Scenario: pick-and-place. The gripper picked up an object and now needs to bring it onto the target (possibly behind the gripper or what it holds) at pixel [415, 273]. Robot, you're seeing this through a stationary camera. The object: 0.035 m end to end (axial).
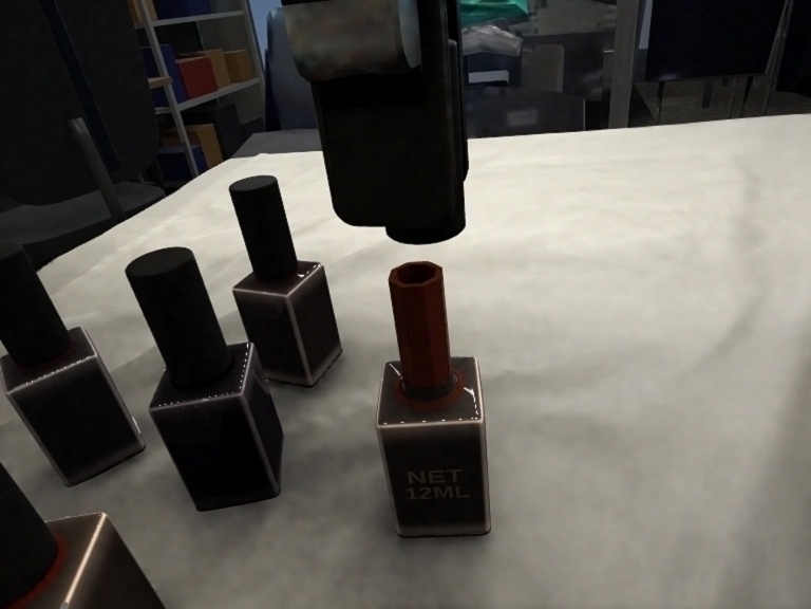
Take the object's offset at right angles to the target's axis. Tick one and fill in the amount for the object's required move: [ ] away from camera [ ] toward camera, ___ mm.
Away from camera, 2.2 mm
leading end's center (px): [425, 227]
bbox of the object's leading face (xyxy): [386, 212, 465, 245]
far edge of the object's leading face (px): [423, 212]
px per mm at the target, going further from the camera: 2.1
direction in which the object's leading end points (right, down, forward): [0.10, 0.85, 0.52]
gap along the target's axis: 11.6 mm
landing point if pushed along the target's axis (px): [430, 276]
